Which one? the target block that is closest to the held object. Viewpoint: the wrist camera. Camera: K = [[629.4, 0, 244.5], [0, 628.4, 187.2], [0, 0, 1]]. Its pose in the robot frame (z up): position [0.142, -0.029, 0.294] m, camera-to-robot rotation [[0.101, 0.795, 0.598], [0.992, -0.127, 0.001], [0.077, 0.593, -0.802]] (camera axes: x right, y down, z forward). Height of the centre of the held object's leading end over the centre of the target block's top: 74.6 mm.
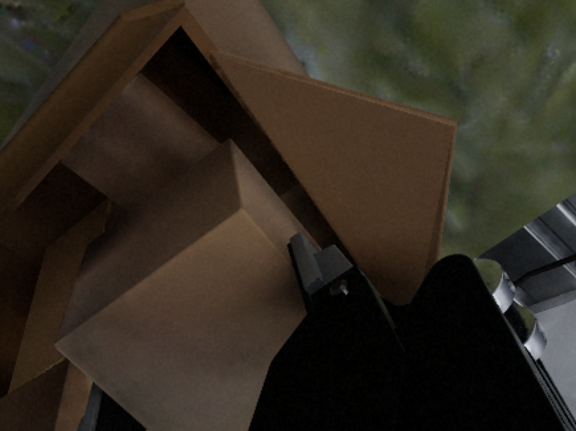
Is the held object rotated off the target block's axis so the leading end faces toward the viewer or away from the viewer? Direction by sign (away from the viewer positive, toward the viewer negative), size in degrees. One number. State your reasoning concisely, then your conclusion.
Leading end at (211, 253)
50 mm back along its center line: (216, 342)
If it were straight, that would be at (217, 375)
The difference has a component of 29.1 px toward the viewer
At about 2.39 px/mm, that's 29.1 / 2.39 = 12.2 mm
Its rear end leans asin(12.2 / 50) = 14° that way, so its leading end points away from the viewer
Answer: +14
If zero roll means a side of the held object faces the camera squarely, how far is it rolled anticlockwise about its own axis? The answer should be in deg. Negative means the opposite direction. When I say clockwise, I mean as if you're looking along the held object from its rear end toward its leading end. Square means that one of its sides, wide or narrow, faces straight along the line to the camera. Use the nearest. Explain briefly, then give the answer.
Across its leading end, its midline runs from (143, 302) to (283, 201)
Square to the camera, that would run from (121, 258) to (299, 247)
So it's rolled about 36° anticlockwise
Answer: +36
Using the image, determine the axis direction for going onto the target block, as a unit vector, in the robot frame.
[0.00, 0.00, -1.00]
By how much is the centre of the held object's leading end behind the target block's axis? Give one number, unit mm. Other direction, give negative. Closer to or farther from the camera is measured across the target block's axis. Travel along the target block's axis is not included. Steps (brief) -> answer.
Leading end at (211, 253), target block at (140, 153)
Gap along the axis ≈ 74.6 mm
Pushed straight on, it lands at (205, 137)
Its miss has a component of 18.4 px toward the viewer
Scale that way ≈ 1.93 px/mm
Offset = 18.4 / 1.93 = 9.5 mm
Answer: -9.5
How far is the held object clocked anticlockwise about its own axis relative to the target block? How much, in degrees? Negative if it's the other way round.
-5
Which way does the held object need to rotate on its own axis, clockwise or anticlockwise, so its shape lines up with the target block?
anticlockwise
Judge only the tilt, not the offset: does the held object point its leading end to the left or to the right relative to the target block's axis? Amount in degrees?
1° right
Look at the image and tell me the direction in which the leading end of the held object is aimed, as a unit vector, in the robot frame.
[0.24, -0.03, -0.97]
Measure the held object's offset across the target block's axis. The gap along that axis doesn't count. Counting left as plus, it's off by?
-28.1 mm
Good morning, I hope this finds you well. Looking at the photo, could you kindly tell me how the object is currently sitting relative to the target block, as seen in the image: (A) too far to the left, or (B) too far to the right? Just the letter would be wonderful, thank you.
B
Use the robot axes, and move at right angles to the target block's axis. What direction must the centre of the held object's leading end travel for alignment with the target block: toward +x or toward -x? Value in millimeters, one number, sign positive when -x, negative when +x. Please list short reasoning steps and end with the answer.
Move to the right ≈ -28.1 mm, along [0.19, 0.98, 0.00]
Move away from the viewer ≈ 9.5 mm, along [0.98, -0.19, 0.00]
x: -28.1 × 0.19 + 9.5 × 0.98 = 4.0 mm
Answer: -4.0
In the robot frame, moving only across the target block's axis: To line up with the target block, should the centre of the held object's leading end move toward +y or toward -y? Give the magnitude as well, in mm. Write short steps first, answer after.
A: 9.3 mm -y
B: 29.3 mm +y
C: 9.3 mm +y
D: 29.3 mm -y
Move to the right ≈ -28.1 mm, along [0.19, 0.98, 0.00]
Move away from the viewer ≈ 9.5 mm, along [0.98, -0.19, 0.00]
y: -28.1 × 0.98 + 9.5 × -0.19 = -29.3 mm
Answer: D
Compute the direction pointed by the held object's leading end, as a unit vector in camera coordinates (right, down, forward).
[-0.08, -0.38, 0.92]
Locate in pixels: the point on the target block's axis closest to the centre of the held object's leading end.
(128, 272)
